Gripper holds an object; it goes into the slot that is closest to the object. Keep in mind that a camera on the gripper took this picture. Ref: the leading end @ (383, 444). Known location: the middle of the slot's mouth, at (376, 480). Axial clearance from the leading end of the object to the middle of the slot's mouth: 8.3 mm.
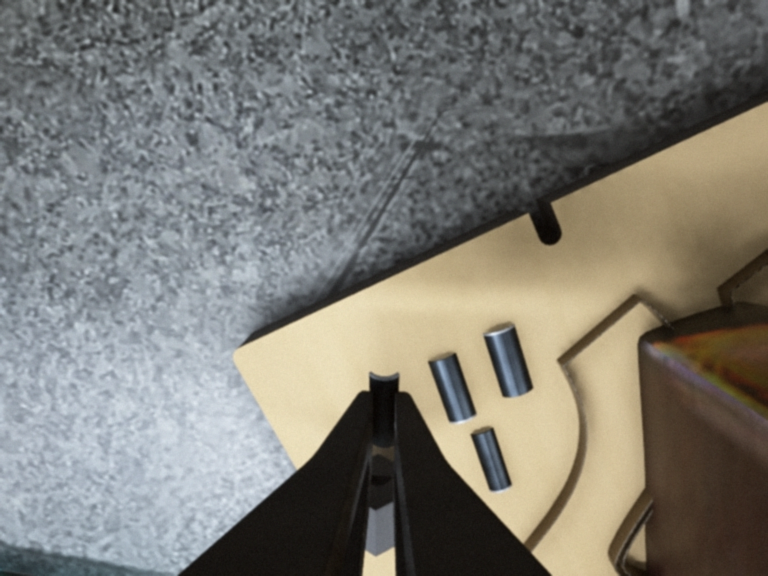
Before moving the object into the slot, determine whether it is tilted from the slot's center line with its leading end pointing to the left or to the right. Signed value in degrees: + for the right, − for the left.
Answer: 0

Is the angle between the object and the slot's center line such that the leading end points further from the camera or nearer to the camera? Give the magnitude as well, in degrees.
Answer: 1 degree further

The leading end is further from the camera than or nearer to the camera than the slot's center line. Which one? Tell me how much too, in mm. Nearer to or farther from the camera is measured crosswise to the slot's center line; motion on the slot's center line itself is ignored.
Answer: 4 mm further
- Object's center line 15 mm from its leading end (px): (384, 403)
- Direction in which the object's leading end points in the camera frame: [0.00, 0.82, 0.57]
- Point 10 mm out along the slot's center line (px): (376, 455)
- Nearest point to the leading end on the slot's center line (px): (376, 459)
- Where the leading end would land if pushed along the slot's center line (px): (383, 465)
